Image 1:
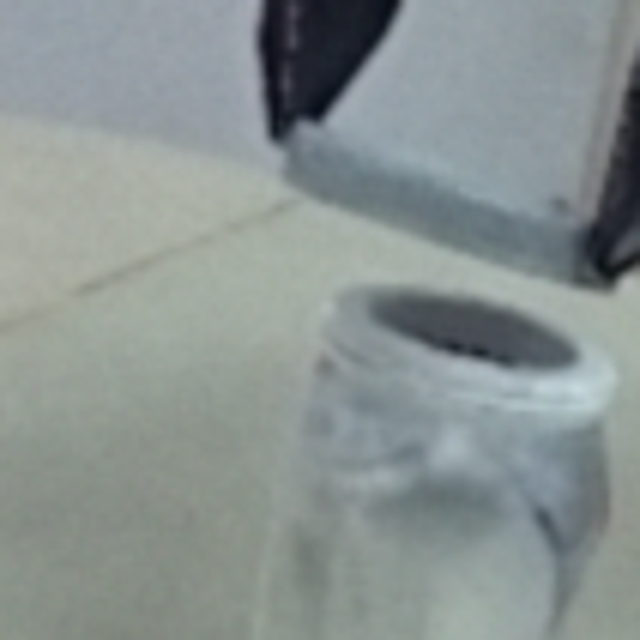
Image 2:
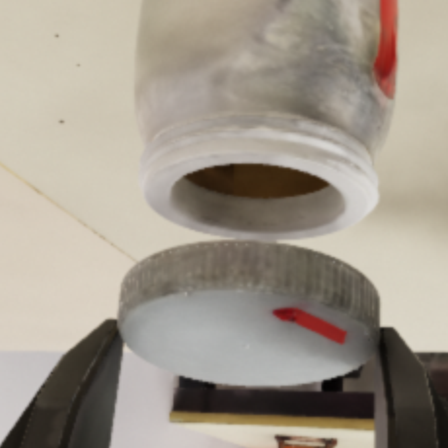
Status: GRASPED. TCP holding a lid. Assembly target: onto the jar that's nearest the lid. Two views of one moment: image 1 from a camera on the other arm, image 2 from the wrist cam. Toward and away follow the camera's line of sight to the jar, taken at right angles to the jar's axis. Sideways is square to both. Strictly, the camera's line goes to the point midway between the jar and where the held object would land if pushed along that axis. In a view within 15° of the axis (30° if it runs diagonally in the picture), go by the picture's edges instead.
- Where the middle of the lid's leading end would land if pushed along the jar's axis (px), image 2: (254,224)
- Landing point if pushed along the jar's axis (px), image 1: (430,334)
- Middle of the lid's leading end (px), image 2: (248,301)
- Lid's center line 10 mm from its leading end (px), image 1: (468,170)
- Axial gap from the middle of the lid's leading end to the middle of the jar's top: 16.2 mm
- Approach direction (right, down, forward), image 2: [0.08, -0.96, 0.28]
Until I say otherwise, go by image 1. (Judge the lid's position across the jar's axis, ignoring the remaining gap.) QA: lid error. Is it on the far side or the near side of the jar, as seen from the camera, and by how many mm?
Near side, 9.6 mm
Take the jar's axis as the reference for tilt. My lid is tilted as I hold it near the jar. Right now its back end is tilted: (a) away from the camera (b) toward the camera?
a
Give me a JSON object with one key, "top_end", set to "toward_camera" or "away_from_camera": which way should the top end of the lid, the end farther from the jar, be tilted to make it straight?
{"top_end": "toward_camera"}
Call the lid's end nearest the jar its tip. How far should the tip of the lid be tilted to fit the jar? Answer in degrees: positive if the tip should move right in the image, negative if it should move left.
+6°
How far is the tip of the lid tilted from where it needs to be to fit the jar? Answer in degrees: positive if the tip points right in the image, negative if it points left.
-6°
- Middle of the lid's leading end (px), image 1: (449,233)
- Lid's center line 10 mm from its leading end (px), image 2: (245,348)
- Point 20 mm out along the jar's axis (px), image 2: (248,306)
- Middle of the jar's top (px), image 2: (255,203)
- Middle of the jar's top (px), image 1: (473,327)
